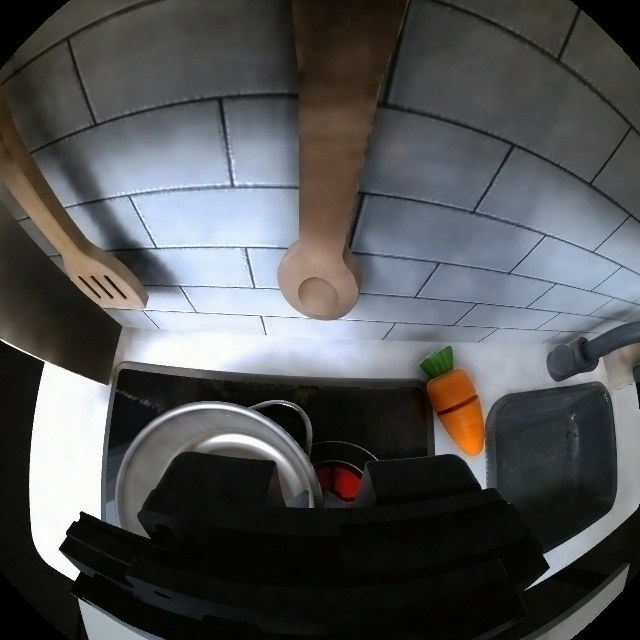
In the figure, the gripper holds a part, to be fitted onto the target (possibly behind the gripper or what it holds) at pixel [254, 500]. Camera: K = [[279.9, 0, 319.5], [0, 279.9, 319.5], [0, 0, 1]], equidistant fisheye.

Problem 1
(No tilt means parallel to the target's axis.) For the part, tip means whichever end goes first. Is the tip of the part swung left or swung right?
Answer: It's swung right.
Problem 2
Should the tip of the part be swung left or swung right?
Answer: It should be swung left.
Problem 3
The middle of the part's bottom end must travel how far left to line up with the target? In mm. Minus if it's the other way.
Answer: -13.3
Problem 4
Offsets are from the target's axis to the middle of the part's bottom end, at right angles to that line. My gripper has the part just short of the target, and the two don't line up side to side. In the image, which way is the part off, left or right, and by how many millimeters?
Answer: Left, 13.3 mm
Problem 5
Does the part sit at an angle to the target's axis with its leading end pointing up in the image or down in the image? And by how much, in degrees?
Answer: Down, 12°
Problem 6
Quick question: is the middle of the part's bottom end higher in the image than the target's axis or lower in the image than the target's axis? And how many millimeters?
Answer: Lower, 2.9 mm
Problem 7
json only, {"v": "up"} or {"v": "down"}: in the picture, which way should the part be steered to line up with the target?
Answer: {"v": "up"}
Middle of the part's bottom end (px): (232, 505)
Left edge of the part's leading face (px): (169, 495)
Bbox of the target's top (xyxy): [108, 367, 424, 591]
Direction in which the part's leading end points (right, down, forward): [-0.02, 0.60, 0.80]
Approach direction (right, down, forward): [-0.07, 0.43, 0.90]
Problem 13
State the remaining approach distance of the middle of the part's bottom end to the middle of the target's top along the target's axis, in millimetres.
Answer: Unclear when looking along the axis: roughly 1 to 24 mm. A side view would settle it.
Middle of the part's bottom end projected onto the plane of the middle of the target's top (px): (236, 502)
